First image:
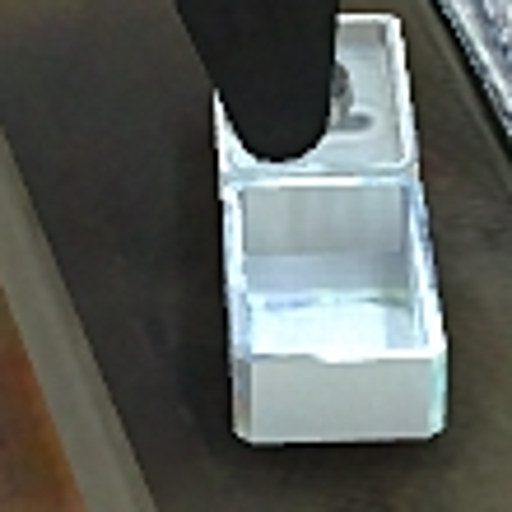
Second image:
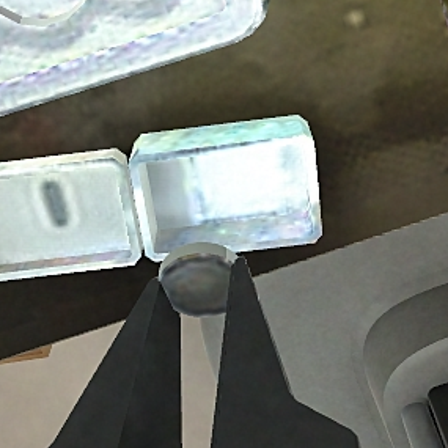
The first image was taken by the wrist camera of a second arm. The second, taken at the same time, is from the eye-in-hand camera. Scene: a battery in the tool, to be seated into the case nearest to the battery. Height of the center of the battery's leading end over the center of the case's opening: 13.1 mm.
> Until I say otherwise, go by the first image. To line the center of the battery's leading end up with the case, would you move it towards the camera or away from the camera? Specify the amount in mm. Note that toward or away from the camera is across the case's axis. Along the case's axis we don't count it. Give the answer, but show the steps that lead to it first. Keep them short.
The first image: leading end at (291, 116), case at (331, 265)
The second image: leading end at (202, 270), case at (227, 200)
Let g be the gap along the axis, d the offset away from the first image's camera, and s the offset to the right in the first image
s ≈ -3.5 mm
In the first image it looks 12.8 mm out along the axis: 0.81 g + 0.58 d = 12.8
In the second image it looks -3.6 mm across the axis (right is positive): -1.0 d - 0.04 s = -3.6
Solving: g = 13.1 mm, d = 3.7 mm
Final answer: towards, 3.7 mm

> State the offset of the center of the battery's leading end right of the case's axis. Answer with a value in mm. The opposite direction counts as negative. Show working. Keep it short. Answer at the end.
Leading end at (291, 116), case at (331, 265)
Gap along the axis ≈ 13.1 mm
Pushed straight in, it lands at (290, 240)
Its miss has a component of 40.2 px left
Scale that way ≈ 11.33 px/mm
Offset = 40.2 / 11.33 = 3.5 mm
Final answer: -3.5
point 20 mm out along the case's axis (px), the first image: (332, 73)
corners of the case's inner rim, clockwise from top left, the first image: (237, 187), (407, 182), (431, 348), (249, 353)
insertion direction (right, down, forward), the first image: [0.01, 0.89, 0.46]
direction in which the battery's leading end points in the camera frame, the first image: [0.20, 0.88, 0.43]
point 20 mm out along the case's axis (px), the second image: (229, 274)
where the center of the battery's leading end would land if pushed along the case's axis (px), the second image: (204, 223)
